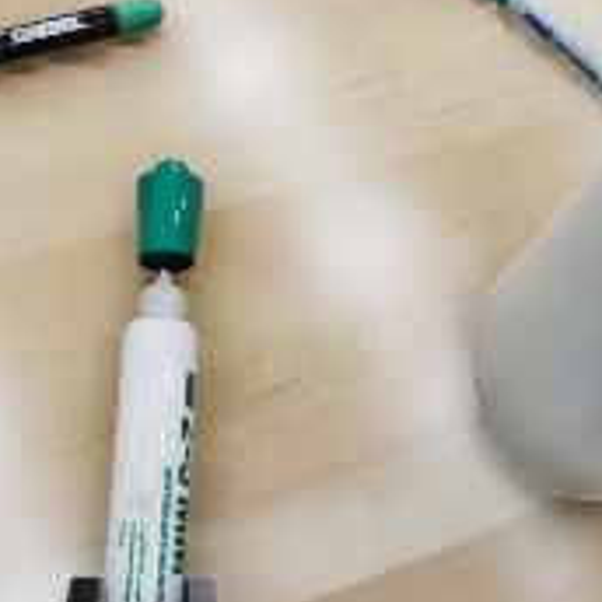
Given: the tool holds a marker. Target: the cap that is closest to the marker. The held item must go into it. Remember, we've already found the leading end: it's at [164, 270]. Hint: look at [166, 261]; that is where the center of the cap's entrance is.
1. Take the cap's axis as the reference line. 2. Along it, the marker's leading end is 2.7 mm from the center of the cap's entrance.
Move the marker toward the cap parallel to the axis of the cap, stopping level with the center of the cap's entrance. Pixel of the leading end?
[165, 260]
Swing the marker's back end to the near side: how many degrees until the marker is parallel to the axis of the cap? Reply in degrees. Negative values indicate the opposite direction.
0
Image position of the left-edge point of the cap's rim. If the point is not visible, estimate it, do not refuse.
[139, 260]
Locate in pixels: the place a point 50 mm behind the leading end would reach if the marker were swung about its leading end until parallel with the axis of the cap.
[152, 471]
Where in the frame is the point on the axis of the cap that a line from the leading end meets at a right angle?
[165, 271]
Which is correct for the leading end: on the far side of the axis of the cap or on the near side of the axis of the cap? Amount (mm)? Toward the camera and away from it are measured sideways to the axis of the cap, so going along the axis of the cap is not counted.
Hard to tell from this view: somewhere between 6.0 mm to the near side and 4.0 mm to the far side. A closer look or another angle would help.
